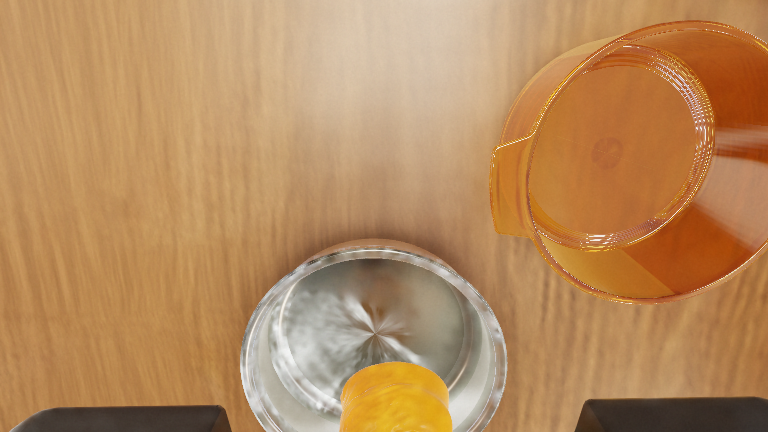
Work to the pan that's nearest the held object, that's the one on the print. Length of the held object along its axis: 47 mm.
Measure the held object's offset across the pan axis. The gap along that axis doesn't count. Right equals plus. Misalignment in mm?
7.5 mm

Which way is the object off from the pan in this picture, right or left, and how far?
Right, 7.5 mm

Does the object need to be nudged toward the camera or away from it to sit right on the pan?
Toward it

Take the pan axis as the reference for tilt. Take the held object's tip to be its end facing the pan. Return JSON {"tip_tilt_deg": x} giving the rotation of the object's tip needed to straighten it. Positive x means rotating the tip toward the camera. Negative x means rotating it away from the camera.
{"tip_tilt_deg": -15}
